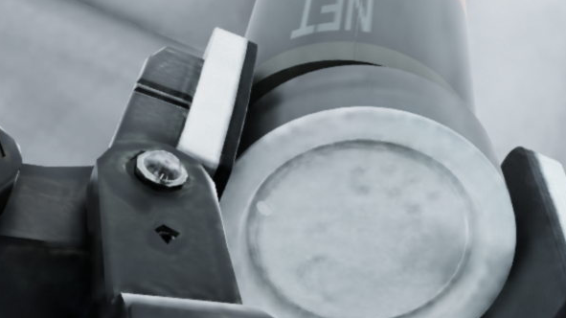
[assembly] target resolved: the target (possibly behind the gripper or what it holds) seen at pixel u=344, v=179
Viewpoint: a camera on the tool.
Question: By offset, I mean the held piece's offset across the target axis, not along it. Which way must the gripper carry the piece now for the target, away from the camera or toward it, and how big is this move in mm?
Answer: Away from the camera, 1.9 mm.
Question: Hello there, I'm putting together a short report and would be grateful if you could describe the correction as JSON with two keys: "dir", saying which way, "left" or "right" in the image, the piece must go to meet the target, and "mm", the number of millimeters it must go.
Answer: {"dir": "left", "mm": 2.2}
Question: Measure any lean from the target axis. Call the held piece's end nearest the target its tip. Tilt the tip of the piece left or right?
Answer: Right
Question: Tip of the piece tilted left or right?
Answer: Left
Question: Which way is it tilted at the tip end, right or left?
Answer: left
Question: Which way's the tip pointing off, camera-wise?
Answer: Away from the camera.
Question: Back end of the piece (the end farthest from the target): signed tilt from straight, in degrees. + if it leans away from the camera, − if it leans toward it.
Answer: -5.0°
